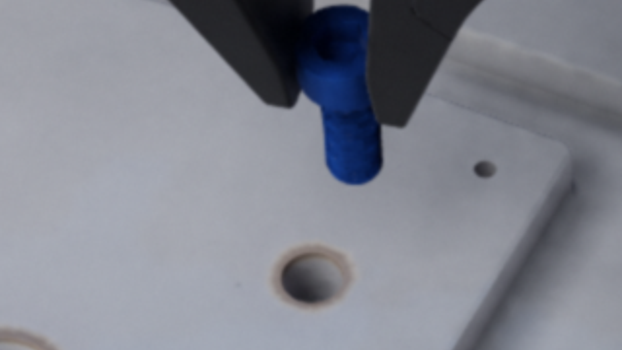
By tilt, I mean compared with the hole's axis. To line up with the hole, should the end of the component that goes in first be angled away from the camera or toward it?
toward

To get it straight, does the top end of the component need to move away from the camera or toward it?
Away

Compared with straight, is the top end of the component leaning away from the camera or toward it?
Toward

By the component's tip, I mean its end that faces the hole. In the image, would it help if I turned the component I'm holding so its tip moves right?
No

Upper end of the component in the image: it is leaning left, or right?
left

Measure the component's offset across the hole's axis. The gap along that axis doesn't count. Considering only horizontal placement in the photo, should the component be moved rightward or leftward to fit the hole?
It should be moved leftward.

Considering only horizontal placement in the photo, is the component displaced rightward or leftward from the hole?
It's displaced rightward.

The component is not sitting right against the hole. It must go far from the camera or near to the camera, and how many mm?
Far from the camera, by 2 mm.

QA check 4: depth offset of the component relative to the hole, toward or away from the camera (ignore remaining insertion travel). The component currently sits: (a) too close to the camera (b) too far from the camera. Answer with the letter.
a
